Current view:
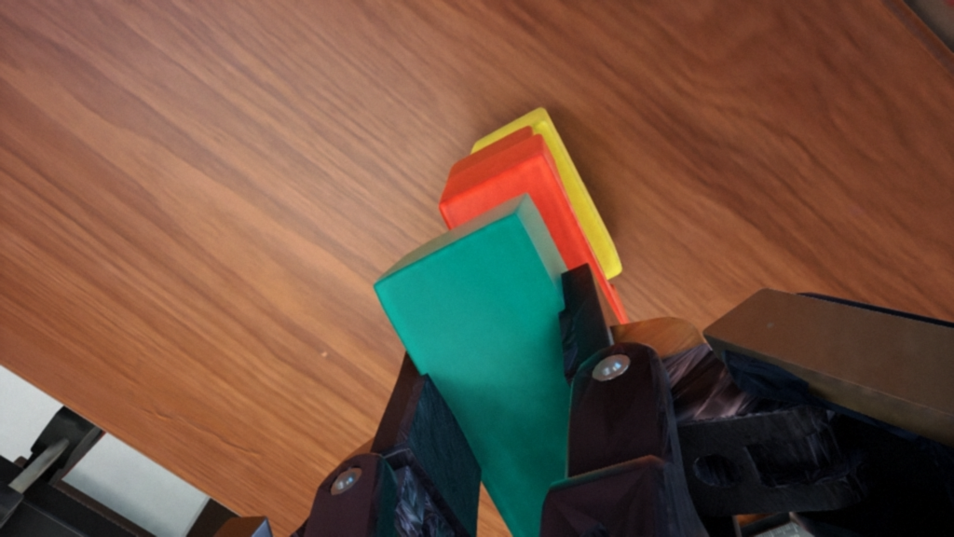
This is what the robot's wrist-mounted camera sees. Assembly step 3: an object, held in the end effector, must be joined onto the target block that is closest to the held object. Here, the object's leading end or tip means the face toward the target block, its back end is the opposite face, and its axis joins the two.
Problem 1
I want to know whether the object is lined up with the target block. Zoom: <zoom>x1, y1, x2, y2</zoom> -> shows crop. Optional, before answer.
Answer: <zoom>310, 67, 780, 537</zoom>
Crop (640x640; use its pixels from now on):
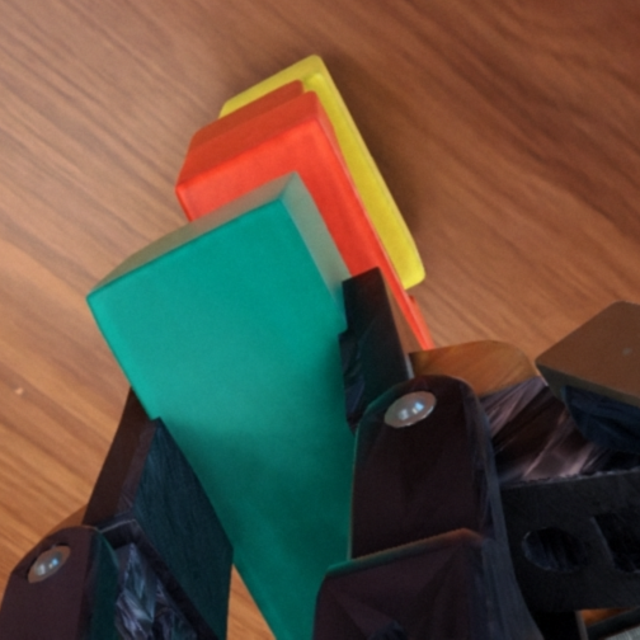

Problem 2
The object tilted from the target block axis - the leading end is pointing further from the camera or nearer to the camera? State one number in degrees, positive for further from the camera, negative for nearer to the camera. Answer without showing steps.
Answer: 8

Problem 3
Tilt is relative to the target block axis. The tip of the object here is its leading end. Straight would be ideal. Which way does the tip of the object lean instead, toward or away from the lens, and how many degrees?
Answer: Away from the lens, 8°

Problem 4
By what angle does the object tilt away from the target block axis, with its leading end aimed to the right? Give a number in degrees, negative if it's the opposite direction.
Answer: 3

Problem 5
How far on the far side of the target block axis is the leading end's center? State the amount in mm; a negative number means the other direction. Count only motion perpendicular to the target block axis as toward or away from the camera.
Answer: 3.0

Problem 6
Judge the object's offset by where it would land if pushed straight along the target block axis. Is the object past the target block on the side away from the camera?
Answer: Yes

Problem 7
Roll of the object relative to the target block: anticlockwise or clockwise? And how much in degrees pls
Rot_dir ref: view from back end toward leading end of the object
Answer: Anticlockwise, 2°

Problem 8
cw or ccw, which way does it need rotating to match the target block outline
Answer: cw

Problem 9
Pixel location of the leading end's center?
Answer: [301, 373]

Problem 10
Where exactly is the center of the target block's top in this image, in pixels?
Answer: [314, 295]

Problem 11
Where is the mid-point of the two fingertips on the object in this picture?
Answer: [285, 375]

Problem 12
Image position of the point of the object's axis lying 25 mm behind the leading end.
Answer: [290, 439]

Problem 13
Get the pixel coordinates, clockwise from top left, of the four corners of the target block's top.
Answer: [166, 189], [319, 115], [451, 395], [309, 450]

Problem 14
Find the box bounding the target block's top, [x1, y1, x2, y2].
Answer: [166, 115, 451, 450]

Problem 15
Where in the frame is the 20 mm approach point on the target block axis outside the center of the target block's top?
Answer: [316, 344]

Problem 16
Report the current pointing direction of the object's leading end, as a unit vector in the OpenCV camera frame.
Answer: [0.14, -0.24, 0.96]

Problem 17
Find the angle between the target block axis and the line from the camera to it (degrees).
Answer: 23°

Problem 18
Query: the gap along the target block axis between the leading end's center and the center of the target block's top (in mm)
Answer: 23.9 mm

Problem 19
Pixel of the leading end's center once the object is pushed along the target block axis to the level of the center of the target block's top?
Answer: [300, 311]

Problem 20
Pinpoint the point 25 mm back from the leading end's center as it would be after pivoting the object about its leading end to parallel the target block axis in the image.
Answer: [303, 462]

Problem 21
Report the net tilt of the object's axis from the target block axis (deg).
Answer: 9°
